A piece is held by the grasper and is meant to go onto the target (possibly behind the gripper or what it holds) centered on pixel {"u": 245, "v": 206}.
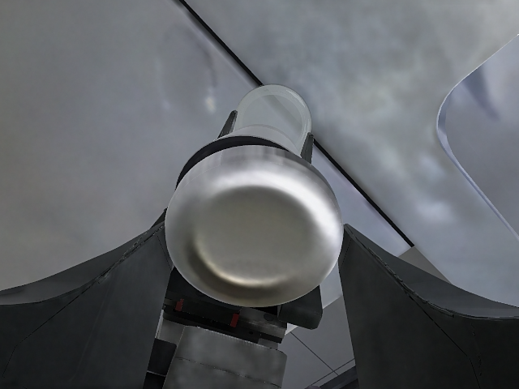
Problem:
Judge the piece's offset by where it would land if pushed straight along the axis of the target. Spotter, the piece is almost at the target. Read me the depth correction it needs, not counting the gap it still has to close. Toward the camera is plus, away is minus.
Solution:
-1.5 mm
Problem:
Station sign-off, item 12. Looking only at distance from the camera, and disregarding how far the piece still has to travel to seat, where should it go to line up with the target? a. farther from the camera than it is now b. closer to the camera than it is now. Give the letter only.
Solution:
a
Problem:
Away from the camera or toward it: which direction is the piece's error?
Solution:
Toward the camera.
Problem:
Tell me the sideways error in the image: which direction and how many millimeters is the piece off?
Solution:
Right, 5.4 mm
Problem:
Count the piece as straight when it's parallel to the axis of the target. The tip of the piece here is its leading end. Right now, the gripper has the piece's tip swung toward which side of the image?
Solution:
Left
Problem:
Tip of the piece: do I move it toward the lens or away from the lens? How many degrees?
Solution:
Away from the lens, 5°
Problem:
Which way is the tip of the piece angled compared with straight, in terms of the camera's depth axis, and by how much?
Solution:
Toward the camera, 5°
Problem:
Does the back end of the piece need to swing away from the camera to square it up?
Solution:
No
